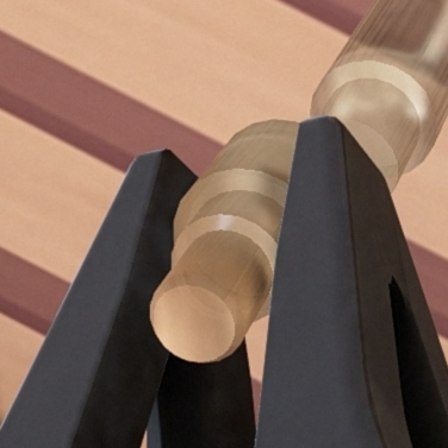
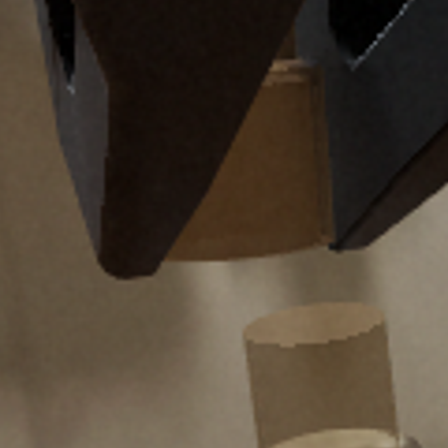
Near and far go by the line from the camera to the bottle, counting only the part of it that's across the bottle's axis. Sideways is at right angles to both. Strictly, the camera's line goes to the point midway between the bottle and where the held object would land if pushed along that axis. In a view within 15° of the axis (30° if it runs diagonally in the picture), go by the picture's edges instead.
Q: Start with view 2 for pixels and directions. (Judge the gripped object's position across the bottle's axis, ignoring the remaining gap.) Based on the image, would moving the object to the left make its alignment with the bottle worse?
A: Yes

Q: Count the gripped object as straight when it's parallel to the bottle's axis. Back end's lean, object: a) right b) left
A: a

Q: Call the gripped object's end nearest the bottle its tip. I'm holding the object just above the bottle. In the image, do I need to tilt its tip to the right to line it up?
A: Yes

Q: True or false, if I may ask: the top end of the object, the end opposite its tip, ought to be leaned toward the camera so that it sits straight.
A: True

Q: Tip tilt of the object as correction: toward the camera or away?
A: As correction, the tip should be tilted 5.8° away from the camera.
